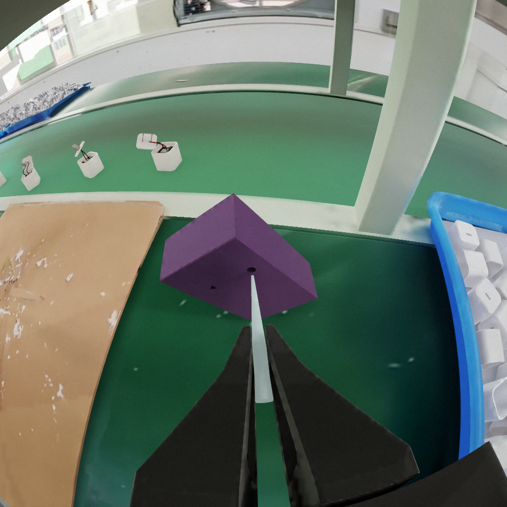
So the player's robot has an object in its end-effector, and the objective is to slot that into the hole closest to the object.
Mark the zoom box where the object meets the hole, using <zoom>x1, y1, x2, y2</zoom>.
<zoom>190, 240, 290, 340</zoom>
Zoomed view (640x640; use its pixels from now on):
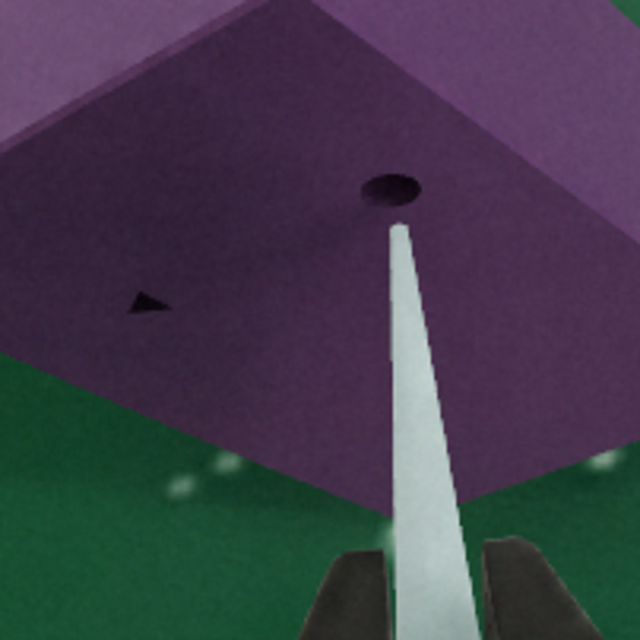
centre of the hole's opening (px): [390, 191]
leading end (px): [399, 229]
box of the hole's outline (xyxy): [359, 174, 421, 207]
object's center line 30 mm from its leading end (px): [429, 550]
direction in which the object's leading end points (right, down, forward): [-0.07, -0.71, 0.70]
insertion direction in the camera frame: [-0.08, -0.81, 0.59]
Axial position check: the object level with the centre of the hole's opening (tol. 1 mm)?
no
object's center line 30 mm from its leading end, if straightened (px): [432, 573]
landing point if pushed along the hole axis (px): [395, 193]
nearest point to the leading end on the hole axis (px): [393, 227]
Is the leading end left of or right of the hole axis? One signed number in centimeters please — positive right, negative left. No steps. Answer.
+0.04
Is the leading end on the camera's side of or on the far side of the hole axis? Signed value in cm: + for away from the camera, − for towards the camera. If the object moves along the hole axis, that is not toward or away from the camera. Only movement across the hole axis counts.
+0.05
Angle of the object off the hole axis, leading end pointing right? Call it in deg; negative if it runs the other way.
0
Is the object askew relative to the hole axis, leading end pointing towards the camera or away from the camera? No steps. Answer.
away
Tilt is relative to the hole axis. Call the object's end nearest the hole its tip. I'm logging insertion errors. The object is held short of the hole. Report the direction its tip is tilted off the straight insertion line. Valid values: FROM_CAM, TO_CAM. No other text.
FROM_CAM
